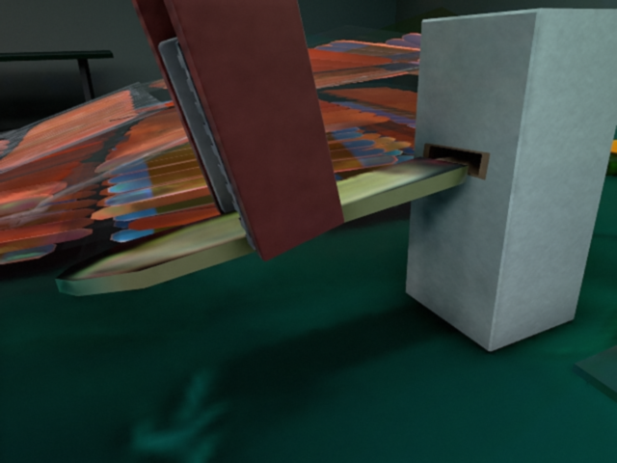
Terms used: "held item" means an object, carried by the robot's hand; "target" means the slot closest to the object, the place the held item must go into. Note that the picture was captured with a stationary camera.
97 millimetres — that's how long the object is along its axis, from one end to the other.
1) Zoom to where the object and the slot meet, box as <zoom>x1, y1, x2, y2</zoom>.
<zoom>310, 20, 550, 260</zoom>
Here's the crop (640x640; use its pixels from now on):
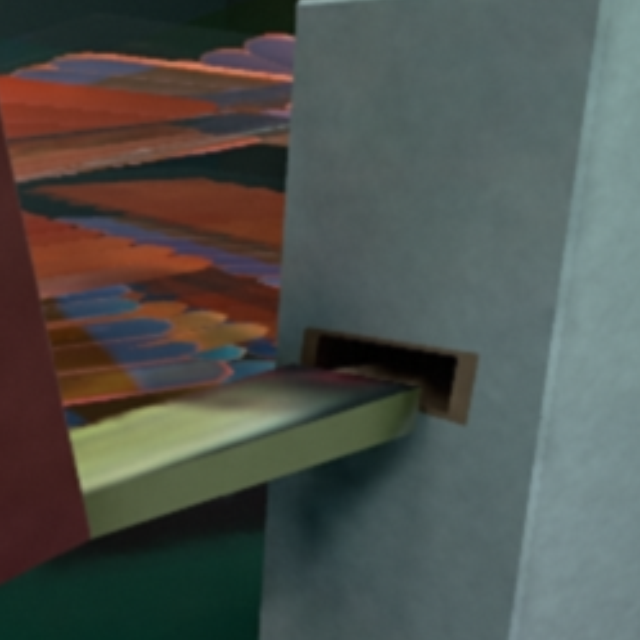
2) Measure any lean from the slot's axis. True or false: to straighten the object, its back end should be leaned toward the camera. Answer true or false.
true
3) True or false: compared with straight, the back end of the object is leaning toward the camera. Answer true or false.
false
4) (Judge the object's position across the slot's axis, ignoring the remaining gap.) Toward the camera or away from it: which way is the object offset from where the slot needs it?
Away
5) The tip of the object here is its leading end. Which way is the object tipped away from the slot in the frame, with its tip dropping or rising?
rising
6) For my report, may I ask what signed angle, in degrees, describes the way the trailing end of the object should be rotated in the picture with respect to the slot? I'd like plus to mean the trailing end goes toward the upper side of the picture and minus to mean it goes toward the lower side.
+6.4°
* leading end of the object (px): (355,390)
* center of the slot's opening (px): (380,365)
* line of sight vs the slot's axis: 48.0 degrees
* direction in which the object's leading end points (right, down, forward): [0.89, -0.29, 0.35]
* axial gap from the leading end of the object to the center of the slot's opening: 1.5 mm
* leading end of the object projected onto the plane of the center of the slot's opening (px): (366,388)
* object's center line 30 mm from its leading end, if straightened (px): (98,432)
